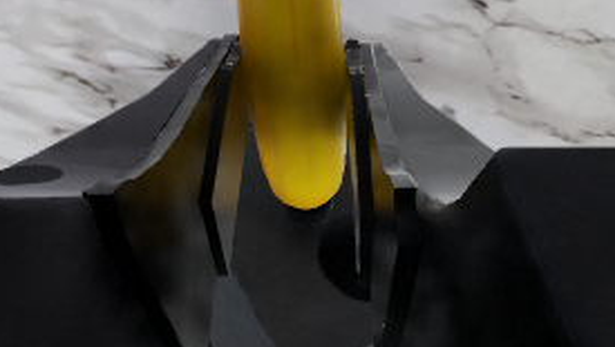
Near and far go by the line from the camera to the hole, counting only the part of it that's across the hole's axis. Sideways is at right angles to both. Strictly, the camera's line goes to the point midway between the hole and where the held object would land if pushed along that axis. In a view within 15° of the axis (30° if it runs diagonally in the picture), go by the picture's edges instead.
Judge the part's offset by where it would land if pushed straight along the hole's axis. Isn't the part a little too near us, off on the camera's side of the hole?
No
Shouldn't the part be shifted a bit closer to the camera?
Yes
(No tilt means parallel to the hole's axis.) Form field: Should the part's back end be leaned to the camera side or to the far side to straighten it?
The back end should be leaned 9° to the far side.
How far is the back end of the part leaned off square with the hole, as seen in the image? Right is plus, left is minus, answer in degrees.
-14°
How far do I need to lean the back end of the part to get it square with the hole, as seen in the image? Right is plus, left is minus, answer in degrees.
14°
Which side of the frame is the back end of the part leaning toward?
Left
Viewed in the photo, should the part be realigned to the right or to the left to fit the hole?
Right
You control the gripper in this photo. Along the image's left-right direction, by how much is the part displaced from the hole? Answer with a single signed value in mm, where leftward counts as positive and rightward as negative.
+17 mm
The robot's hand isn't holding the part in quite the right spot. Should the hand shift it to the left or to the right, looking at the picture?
It should shift it to the right.
